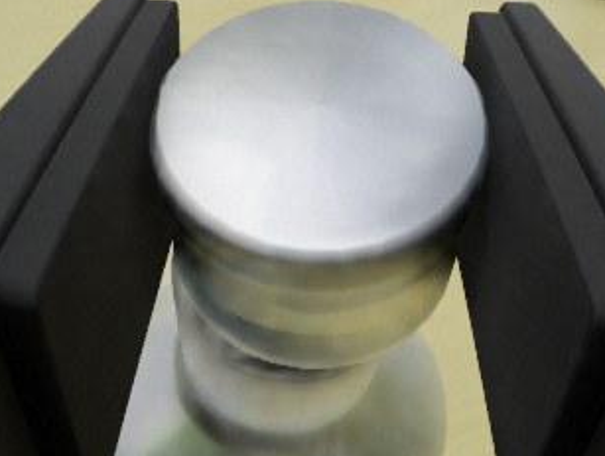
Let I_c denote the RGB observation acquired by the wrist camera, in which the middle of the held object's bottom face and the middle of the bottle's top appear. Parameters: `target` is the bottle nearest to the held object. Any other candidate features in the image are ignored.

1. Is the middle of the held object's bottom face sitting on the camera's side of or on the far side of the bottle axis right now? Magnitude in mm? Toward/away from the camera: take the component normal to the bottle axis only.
Camera's side, 0.5 mm
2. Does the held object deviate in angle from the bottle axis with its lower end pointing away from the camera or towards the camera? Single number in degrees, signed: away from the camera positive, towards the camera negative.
-0.8
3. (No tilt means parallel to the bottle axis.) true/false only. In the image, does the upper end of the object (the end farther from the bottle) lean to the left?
true
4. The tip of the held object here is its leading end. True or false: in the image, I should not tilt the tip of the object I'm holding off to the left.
False
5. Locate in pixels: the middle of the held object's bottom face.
(314, 246)
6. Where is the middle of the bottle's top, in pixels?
(291, 267)
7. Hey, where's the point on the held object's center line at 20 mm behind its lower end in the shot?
(320, 124)
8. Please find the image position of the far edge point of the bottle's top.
(308, 172)
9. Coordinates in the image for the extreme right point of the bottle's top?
(410, 285)
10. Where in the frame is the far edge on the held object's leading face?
(331, 141)
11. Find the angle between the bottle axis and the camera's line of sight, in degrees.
28.2°
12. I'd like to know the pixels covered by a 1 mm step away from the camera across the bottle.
7.7
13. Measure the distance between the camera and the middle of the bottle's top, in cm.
8.6 cm
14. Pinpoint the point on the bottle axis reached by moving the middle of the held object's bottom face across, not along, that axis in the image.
(295, 238)
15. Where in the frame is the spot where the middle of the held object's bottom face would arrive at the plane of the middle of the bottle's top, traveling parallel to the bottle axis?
(309, 274)
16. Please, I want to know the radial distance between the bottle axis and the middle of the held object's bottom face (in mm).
2.2 mm
